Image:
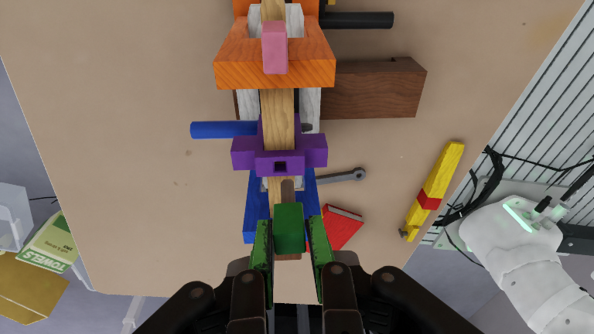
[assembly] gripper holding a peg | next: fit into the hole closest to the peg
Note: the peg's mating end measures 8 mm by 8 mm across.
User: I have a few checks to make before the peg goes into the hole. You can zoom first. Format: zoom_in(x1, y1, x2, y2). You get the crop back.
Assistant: zoom_in(240, 130, 340, 230)
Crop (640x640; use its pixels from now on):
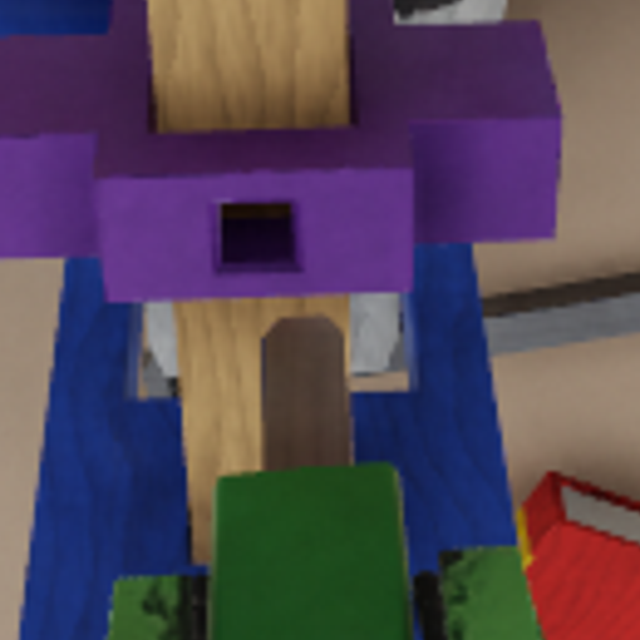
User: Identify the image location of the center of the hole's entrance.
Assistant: (256, 237)
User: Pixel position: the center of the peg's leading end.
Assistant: (304, 335)
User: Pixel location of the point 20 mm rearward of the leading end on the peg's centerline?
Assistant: (309, 466)
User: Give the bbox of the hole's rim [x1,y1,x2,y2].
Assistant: [213, 202, 298, 271]
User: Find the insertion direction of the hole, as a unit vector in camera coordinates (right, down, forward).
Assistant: [-0.05, -0.61, 0.79]
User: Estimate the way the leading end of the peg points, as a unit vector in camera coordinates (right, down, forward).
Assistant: [-0.05, -0.55, 0.83]
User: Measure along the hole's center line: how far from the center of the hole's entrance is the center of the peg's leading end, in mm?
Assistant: 27.3 mm
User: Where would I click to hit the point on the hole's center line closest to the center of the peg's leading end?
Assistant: (257, 399)
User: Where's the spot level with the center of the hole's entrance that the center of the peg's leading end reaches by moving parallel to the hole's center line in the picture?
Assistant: (298, 175)
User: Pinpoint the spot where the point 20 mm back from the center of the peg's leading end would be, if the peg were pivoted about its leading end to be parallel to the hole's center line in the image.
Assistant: (309, 477)
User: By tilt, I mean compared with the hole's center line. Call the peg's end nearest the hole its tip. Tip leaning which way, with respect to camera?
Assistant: Away from the camera.
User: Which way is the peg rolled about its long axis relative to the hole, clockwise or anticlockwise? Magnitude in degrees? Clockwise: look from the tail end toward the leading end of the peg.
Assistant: Anticlockwise, 3°
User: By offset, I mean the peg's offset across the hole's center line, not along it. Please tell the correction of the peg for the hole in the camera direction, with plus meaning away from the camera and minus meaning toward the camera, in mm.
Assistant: +8.5 mm
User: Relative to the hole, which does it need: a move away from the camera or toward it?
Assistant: away
